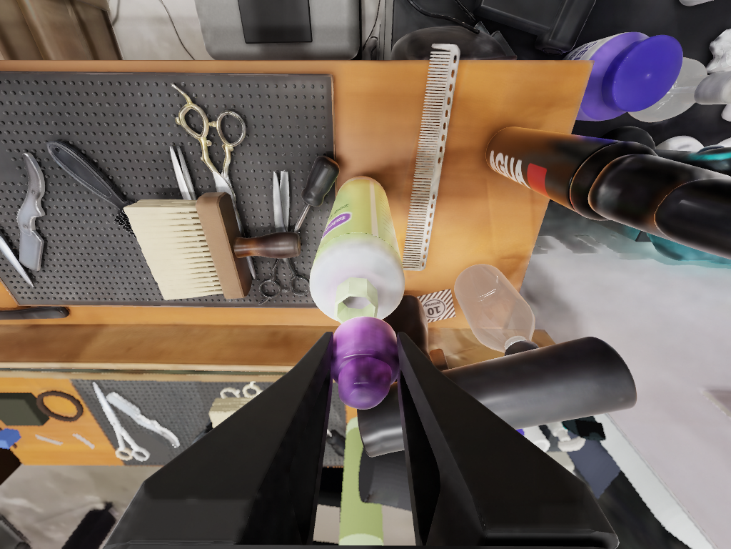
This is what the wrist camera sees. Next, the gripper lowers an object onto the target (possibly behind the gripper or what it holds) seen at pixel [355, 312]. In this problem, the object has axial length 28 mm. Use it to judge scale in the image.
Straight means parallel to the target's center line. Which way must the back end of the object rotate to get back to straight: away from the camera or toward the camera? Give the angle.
Toward the camera, 3°
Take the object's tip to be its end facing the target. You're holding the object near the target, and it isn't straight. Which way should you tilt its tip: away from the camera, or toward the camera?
away
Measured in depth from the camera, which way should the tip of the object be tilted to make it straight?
Away from the camera
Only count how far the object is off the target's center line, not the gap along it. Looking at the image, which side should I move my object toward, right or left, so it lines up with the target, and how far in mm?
Left, 4.5 mm
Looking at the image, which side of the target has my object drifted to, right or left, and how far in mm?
Right, 4.5 mm
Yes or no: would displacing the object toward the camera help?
Yes
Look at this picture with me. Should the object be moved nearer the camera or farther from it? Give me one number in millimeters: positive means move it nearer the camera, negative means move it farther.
+1.5 mm
